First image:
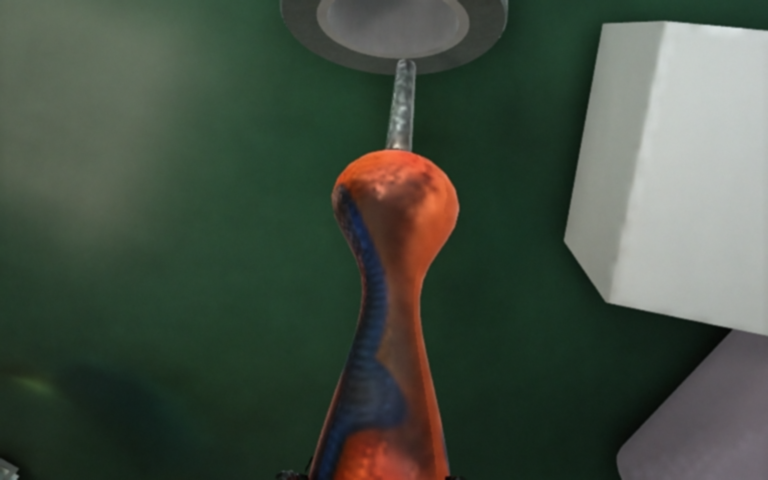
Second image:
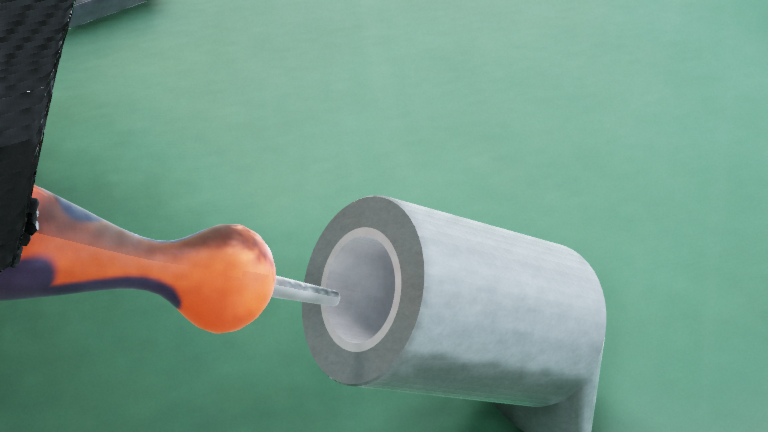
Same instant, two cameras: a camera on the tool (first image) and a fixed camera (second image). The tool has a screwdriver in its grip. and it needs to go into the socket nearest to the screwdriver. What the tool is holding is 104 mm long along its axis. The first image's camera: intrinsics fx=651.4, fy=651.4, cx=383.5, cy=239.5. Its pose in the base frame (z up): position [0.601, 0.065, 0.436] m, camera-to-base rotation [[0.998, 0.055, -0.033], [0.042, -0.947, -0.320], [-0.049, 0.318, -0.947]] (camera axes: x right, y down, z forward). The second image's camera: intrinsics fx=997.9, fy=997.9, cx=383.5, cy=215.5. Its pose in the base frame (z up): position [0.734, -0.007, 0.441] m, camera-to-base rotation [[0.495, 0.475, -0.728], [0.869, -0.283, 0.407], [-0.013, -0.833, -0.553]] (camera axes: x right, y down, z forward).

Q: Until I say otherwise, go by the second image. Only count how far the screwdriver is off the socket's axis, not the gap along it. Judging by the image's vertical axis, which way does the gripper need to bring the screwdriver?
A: Up
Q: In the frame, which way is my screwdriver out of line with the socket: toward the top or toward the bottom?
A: bottom
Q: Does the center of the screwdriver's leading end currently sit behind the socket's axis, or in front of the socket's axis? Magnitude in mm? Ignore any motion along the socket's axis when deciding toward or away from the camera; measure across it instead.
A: In front, 1.6 mm
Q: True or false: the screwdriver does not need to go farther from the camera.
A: False
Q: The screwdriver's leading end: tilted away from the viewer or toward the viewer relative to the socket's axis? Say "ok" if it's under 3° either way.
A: ok
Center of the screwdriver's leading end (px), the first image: (406, 62)
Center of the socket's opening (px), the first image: (392, 22)
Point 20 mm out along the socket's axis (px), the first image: (385, 135)
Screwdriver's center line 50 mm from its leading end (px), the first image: (386, 366)
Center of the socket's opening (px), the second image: (358, 288)
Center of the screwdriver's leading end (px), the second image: (336, 298)
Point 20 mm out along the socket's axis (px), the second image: (275, 272)
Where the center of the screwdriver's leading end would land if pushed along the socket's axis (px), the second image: (361, 303)
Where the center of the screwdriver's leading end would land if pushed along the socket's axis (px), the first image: (408, 29)
